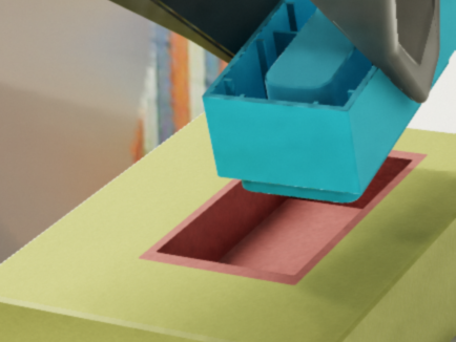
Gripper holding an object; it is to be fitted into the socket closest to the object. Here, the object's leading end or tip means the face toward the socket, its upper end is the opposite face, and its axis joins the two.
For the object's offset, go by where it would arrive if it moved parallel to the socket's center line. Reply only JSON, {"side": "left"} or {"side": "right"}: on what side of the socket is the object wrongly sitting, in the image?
{"side": "right"}

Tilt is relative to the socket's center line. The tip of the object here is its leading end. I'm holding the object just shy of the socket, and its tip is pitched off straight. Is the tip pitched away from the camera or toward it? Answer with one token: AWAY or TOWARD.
AWAY

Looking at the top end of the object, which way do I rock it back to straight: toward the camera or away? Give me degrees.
Away from the camera, 10°

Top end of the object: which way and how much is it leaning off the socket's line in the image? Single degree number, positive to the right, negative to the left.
-6°

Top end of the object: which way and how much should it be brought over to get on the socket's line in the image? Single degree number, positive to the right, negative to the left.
6°

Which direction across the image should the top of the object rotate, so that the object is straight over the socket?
Right

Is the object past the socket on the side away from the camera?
No

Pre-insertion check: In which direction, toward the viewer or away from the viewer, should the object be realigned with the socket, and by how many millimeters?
Away from the viewer, 9.1 mm
